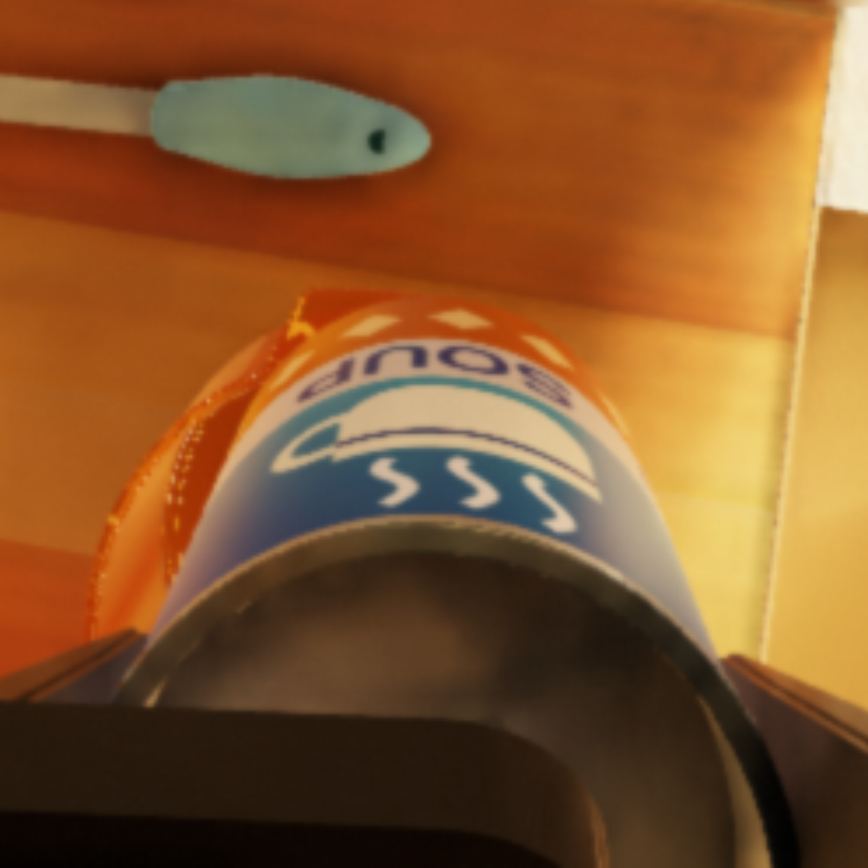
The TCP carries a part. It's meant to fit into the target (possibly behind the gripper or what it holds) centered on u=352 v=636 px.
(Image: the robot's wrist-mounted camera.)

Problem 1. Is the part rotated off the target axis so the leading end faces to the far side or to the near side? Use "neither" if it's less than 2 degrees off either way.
neither
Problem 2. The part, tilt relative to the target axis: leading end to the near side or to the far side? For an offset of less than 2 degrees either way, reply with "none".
none
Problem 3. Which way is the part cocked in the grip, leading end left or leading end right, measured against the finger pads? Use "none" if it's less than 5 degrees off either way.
none
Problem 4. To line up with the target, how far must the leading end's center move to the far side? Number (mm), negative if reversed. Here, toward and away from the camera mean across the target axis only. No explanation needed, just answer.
21.2
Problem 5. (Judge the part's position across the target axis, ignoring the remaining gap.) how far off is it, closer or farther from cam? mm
closer, 21.2 mm
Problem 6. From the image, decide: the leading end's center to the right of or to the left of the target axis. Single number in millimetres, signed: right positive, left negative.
10.1
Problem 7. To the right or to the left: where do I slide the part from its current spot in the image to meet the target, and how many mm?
To the left, 10.1 mm
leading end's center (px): (433, 512)
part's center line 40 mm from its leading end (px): (431, 663)
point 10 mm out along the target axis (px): (345, 674)
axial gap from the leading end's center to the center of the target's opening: 2.5 mm
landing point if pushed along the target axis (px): (434, 505)
